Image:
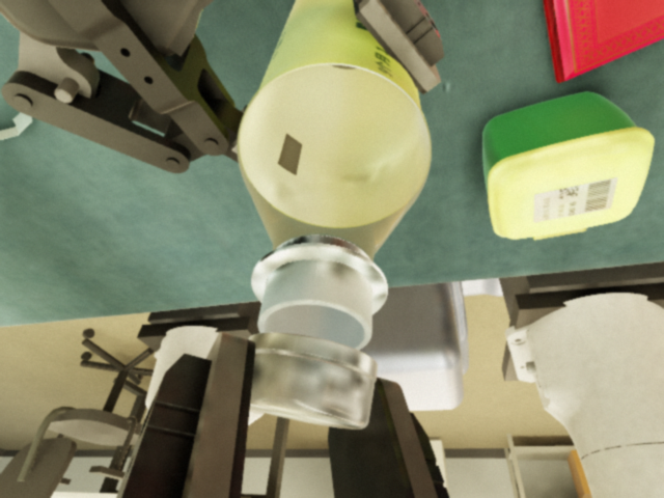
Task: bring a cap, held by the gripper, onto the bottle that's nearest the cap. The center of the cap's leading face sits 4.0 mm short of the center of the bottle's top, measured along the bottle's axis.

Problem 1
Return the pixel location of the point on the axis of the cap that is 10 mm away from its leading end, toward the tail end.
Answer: (302, 403)

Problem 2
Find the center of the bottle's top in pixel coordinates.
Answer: (314, 333)

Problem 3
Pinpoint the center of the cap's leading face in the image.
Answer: (312, 354)

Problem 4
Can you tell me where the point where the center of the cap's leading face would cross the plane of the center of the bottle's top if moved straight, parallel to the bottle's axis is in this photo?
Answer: (314, 337)

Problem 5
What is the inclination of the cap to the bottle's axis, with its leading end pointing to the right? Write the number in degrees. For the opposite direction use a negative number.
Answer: 6

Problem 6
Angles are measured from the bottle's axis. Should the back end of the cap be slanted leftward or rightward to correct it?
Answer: It should be slanted rightward.

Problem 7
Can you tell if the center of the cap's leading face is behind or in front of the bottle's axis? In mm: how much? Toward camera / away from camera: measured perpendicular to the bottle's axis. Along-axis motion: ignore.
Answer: 2 mm behind

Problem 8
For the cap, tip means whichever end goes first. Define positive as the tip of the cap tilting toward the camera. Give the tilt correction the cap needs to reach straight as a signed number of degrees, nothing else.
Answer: -12

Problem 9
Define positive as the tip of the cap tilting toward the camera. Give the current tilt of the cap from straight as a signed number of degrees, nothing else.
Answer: 12

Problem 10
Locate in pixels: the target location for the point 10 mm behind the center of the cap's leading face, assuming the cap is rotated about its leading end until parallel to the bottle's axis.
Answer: (307, 402)

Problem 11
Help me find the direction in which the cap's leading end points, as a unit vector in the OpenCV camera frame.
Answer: [0.18, -0.86, 0.48]
